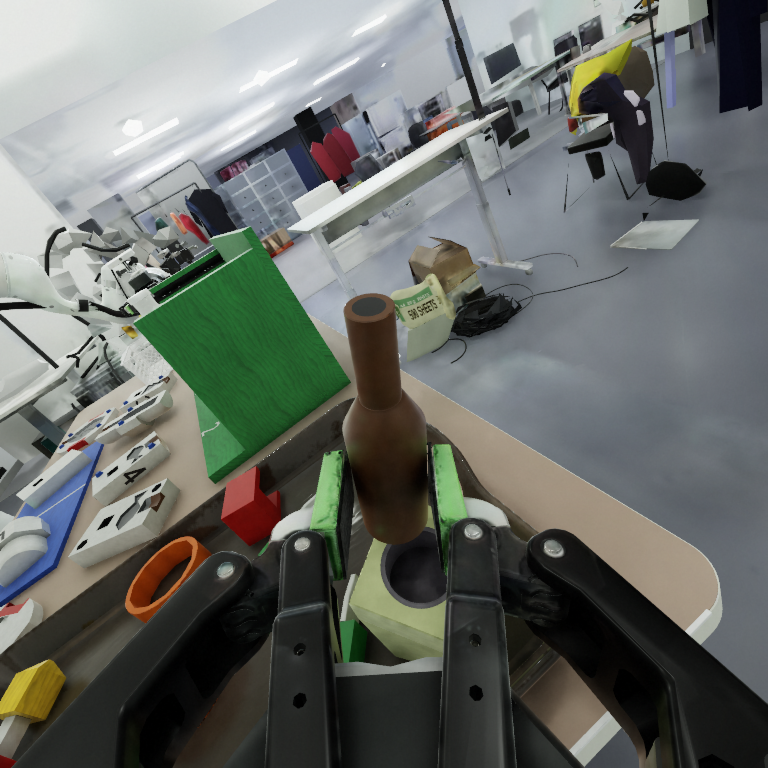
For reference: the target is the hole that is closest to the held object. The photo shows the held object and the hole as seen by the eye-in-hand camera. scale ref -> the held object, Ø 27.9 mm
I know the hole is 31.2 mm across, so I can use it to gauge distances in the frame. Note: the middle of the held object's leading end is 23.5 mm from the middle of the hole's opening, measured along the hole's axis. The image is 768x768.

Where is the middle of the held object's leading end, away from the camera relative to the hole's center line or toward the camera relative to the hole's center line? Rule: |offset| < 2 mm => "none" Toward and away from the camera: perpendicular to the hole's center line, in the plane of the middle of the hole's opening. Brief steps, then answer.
Leading end at (395, 513), hole at (419, 564)
Gap along the axis ≈ 23.5 mm
Pushed straight in, it lands at (400, 535)
Its miss has a component of 32.9 px away from the camera
Scale that way ≈ 2.2 px/mm
Offset = 32.9 / 2.2 = 15.0 mm
Final answer: away
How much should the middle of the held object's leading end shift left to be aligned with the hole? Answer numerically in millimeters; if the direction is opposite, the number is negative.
-6.2
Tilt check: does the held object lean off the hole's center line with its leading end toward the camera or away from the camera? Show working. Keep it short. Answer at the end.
Leading end at (395, 513)
50 mm back along its center line: (386, 439)
If it were straight, that would be at (381, 449)
The difference has a component of 9.4 px away from the camera
At about 2.43 px/mm, that's 9.4 / 2.43 = 3.9 mm
Its tail end leans asin(3.9 / 50) = 4° that way, so its leading end points toward the camera
Final answer: toward
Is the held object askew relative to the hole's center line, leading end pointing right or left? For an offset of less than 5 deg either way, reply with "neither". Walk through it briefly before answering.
Leading end at (395, 513)
50 mm back along its center line: (386, 439)
If it were straight, that would be at (381, 449)
The difference has a component of 6.3 px right
At about 2.92 px/mm, that's 6.3 / 2.92 = 2.2 mm
Its tail end leans asin(2.2 / 50) = 3° that way, so its leading end points left
Final answer: neither
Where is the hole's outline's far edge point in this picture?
(413, 531)
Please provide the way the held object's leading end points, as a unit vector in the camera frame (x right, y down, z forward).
[0.08, 0.73, 0.68]
